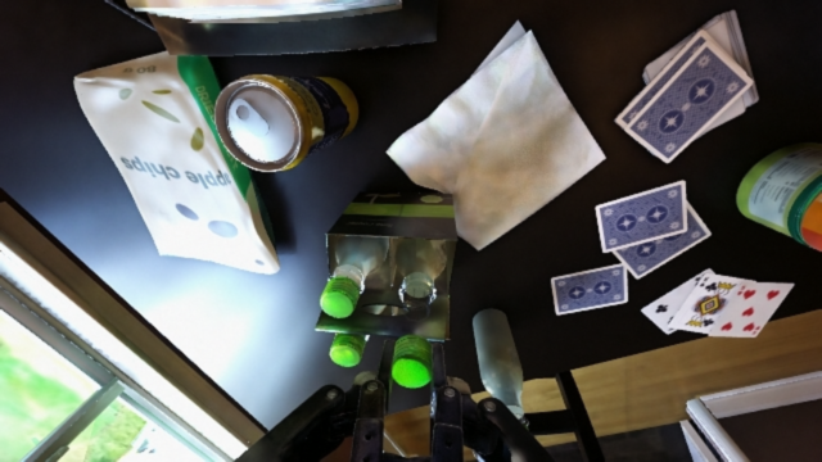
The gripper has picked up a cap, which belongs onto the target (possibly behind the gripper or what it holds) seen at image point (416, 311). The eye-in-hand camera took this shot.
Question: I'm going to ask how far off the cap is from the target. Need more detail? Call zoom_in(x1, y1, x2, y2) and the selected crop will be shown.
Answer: zoom_in(350, 280, 480, 410)
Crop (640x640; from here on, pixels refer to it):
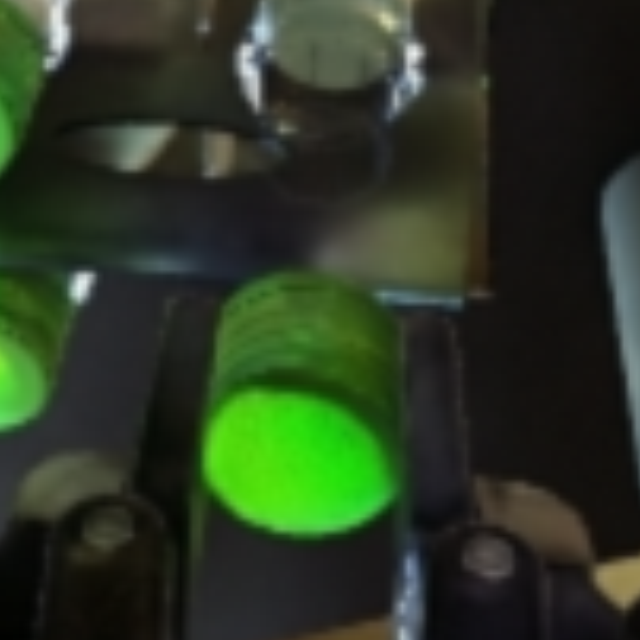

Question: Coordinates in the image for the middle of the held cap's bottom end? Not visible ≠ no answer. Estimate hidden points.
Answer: [308, 351]

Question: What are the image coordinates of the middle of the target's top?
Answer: [322, 155]

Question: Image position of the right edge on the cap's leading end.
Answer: [408, 359]

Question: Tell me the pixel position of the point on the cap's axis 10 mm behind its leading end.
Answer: [305, 409]

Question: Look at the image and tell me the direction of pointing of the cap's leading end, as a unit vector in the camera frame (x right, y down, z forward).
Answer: [0.04, -0.33, 0.94]

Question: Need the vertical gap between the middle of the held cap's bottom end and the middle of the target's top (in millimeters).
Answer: 29.9

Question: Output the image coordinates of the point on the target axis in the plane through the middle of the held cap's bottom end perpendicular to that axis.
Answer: [309, 317]

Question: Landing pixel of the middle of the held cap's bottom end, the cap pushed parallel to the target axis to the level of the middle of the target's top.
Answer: [322, 187]

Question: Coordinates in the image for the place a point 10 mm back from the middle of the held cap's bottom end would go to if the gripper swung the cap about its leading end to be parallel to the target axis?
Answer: [303, 416]

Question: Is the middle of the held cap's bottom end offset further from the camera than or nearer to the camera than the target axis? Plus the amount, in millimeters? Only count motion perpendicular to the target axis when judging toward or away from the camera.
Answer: 6.0 mm further

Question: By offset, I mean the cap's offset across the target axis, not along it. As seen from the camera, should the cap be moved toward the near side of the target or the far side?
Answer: near

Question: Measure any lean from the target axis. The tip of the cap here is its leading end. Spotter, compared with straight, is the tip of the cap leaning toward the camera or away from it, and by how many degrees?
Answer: Away from the camera, 8°

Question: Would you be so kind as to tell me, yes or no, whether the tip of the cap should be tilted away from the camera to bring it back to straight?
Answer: No
